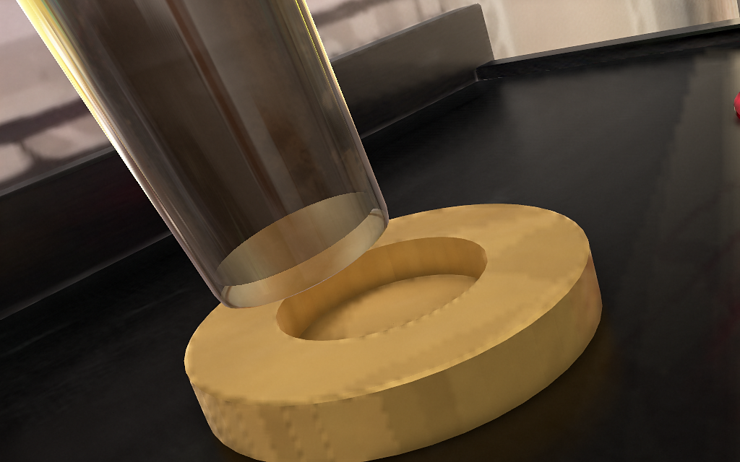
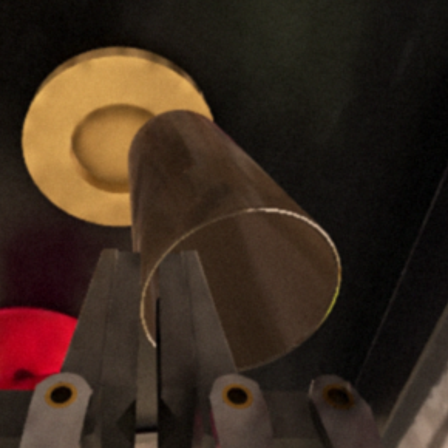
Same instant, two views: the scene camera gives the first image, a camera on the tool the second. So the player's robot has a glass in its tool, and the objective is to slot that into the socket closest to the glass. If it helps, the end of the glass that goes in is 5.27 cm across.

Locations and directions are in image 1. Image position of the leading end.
(305, 258)
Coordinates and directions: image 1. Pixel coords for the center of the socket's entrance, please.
(380, 283)
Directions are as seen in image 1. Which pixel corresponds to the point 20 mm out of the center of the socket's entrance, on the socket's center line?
(355, 208)
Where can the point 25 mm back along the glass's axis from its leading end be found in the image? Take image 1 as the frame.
(263, 177)
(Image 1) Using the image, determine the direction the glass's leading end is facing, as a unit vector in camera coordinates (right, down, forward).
[0.42, 0.85, 0.31]
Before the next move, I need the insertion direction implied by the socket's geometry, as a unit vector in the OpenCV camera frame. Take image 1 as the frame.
[0.30, 0.91, 0.30]
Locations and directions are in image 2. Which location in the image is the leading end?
(176, 155)
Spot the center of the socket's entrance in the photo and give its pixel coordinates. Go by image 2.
(121, 151)
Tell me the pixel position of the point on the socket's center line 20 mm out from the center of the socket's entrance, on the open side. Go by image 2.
(121, 171)
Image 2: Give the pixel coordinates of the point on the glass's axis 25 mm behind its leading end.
(186, 176)
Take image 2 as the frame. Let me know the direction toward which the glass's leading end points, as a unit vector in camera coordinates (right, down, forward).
[-0.17, -0.45, 0.88]
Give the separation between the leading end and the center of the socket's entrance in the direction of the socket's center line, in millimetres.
4.8 mm
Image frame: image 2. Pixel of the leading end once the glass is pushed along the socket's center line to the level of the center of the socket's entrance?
(175, 151)
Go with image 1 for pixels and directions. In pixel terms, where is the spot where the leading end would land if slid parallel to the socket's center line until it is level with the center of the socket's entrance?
(311, 273)
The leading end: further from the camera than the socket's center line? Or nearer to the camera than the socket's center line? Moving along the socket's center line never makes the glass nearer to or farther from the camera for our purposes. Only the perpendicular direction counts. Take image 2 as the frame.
further
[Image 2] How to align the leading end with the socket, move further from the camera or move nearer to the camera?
nearer
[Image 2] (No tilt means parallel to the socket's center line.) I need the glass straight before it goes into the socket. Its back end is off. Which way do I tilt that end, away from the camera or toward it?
Away from the camera.
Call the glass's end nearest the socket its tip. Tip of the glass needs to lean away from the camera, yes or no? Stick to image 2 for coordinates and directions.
No
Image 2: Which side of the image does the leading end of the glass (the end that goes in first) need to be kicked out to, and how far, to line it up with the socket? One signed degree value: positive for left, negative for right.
-5°
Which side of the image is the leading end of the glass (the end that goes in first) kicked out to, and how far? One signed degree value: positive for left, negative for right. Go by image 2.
5°
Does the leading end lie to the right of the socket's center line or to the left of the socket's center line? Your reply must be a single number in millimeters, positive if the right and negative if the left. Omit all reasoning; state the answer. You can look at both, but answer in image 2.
28.3
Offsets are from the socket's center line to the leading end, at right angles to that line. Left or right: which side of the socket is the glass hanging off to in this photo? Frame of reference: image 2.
right
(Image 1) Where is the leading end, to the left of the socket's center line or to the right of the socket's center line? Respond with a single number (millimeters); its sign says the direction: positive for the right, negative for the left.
-16.0
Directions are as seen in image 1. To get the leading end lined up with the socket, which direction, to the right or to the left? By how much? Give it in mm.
right, 16.0 mm
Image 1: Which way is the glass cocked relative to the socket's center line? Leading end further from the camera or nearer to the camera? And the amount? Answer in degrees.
0°
